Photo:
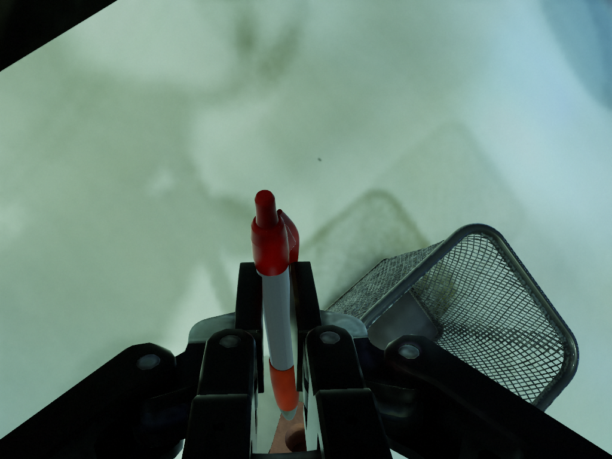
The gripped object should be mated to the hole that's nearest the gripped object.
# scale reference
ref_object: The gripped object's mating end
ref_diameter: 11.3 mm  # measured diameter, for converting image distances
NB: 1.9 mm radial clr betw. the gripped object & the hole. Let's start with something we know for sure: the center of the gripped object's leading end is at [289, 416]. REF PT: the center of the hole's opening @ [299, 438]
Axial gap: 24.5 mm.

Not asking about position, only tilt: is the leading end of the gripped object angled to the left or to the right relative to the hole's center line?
Left
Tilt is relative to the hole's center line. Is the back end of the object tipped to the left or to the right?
right
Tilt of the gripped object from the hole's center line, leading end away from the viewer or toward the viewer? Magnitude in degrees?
Toward, 1.2°
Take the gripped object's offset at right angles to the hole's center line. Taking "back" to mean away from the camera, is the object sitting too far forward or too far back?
too far back
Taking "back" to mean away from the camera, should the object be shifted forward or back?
forward
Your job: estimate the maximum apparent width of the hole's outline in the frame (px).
31 px
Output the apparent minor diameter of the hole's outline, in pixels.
29 px
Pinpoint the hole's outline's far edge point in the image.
[296, 423]
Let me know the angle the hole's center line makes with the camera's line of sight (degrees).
18.9°
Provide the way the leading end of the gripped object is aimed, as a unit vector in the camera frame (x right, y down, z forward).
[0.02, 0.68, 0.74]
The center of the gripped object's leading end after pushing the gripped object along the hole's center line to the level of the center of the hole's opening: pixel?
[293, 434]
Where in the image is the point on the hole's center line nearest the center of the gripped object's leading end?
[295, 420]
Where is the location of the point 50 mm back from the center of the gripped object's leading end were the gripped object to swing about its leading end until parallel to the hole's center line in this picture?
[278, 369]
